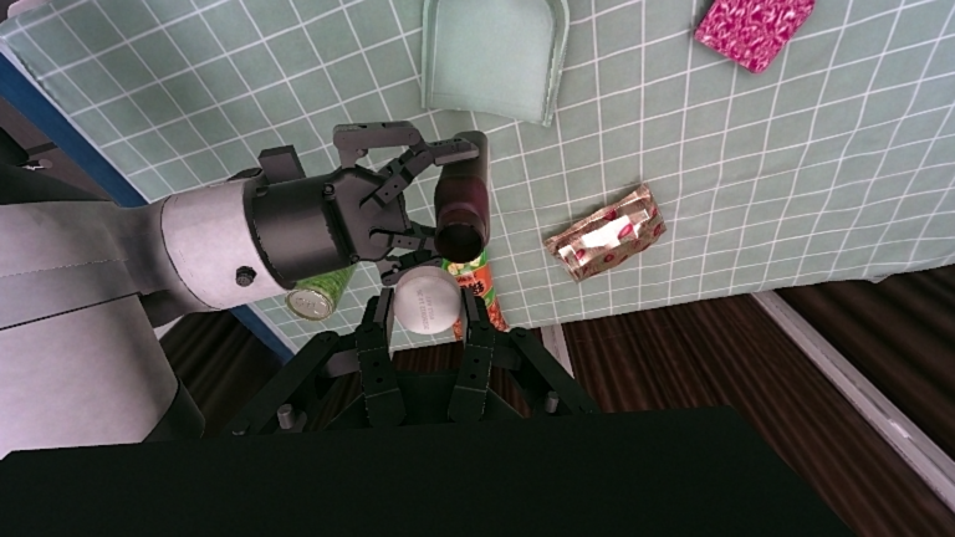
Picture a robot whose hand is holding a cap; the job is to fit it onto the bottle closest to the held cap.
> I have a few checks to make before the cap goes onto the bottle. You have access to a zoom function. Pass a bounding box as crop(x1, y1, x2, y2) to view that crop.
crop(360, 130, 550, 320)
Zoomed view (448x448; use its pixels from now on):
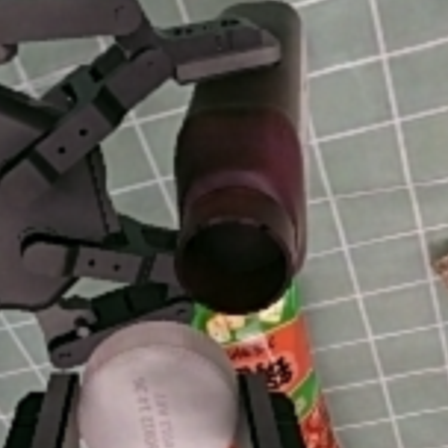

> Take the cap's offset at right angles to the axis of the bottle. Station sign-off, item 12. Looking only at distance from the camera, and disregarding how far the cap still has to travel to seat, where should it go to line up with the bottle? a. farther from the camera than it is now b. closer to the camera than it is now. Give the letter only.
b

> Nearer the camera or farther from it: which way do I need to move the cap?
Nearer the camera.

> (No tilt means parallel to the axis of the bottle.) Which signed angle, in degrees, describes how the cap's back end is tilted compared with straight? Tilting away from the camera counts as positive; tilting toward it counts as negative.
-12°

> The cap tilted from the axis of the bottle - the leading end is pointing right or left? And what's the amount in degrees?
left, 6 deg

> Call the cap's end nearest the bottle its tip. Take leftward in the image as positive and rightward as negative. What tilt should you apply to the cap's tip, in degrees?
-6°

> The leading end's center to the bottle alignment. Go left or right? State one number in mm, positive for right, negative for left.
14.4

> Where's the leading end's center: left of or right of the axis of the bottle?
left

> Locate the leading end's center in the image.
(160, 388)

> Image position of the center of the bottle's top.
(233, 268)

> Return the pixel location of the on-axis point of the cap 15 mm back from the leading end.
(159, 420)

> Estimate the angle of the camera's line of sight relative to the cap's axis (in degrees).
32 deg

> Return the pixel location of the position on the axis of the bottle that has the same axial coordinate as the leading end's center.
(224, 341)

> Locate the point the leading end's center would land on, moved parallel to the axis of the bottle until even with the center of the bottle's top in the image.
(176, 313)
